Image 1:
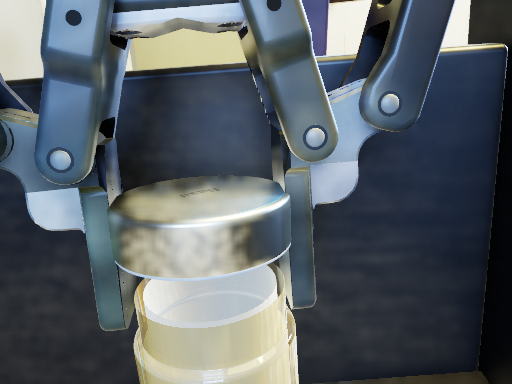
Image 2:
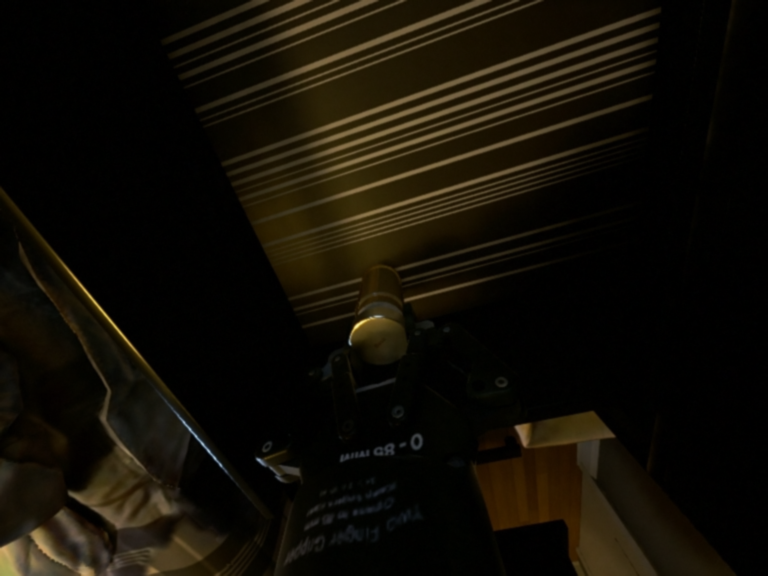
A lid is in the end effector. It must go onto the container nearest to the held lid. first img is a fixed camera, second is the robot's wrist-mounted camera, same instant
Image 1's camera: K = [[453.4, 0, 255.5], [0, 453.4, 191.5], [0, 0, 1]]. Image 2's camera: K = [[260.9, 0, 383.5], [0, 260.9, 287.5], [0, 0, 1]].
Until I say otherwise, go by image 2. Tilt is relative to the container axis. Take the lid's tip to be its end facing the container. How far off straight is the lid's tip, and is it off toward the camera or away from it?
3.9°, toward the camera

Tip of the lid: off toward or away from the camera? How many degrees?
Toward, 3.9°

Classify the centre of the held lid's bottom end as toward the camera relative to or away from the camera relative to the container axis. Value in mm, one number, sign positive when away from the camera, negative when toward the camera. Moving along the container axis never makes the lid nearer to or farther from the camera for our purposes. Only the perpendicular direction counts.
-1

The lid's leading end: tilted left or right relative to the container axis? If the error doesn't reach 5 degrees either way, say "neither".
neither
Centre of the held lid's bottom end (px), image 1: (204, 243)
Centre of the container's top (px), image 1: (214, 321)
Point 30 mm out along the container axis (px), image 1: (202, 217)
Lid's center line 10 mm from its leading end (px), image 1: (201, 205)
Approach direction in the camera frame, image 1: [0.07, 0.95, 0.30]
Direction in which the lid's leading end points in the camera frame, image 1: [0.05, 0.97, 0.24]
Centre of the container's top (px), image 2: (380, 316)
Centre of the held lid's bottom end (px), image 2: (380, 331)
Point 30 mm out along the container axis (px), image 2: (379, 336)
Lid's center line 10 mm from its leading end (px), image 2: (379, 339)
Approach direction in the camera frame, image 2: [0.00, -0.41, 0.91]
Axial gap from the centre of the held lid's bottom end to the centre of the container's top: 23 mm
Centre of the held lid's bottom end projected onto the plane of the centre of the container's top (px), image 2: (380, 315)
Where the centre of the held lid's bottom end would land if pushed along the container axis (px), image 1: (213, 322)

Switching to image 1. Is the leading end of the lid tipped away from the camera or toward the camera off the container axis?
Toward

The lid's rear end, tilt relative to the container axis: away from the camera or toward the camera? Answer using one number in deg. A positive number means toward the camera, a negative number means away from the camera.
-3.5
